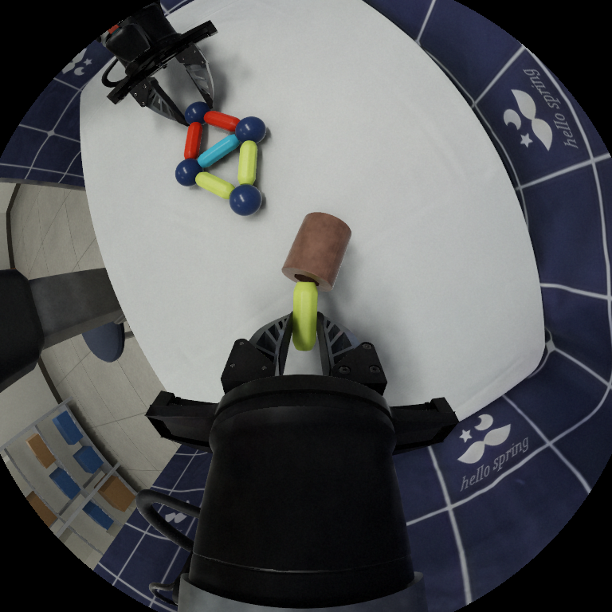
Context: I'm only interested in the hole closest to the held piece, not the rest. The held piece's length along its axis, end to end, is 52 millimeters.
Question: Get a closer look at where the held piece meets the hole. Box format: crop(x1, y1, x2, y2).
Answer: crop(220, 240, 350, 370)
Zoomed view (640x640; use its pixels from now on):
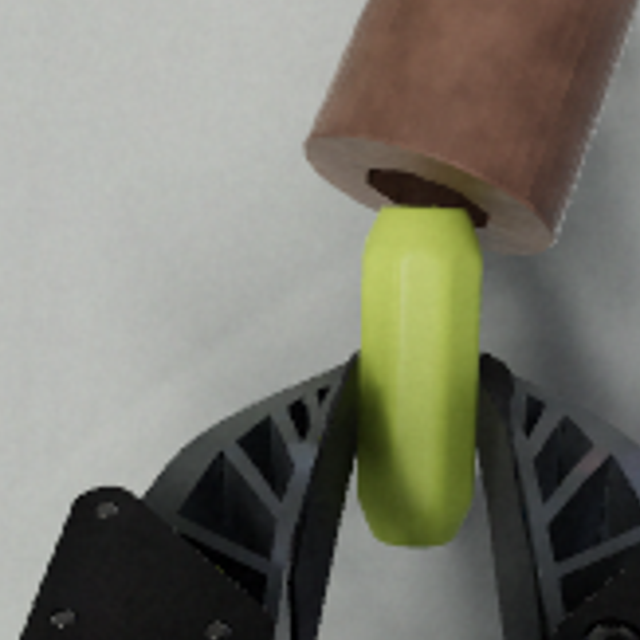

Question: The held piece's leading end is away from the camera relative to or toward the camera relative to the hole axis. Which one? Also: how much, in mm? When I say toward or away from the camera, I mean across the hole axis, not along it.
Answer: Unclear from this view: probably between 12.0 mm toward and 2.0 mm toward. I'd look again from closer, or from another side.

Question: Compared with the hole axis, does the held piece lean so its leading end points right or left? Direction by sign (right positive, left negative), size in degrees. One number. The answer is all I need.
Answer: -19.8

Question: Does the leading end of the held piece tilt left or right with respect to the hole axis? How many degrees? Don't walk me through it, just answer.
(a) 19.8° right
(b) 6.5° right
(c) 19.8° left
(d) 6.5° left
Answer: c

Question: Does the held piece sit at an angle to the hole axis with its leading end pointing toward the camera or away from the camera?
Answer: toward

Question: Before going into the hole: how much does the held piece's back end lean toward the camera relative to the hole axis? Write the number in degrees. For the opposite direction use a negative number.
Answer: -15.7
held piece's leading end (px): x=424, y=207
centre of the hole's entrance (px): x=426, y=199
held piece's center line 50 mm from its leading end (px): x=414, y=524
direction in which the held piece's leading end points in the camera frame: [0.03, -0.99, -0.11]
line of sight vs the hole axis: 74.1°
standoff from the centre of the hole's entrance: 2.7 mm
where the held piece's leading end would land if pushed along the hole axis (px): x=430, y=191
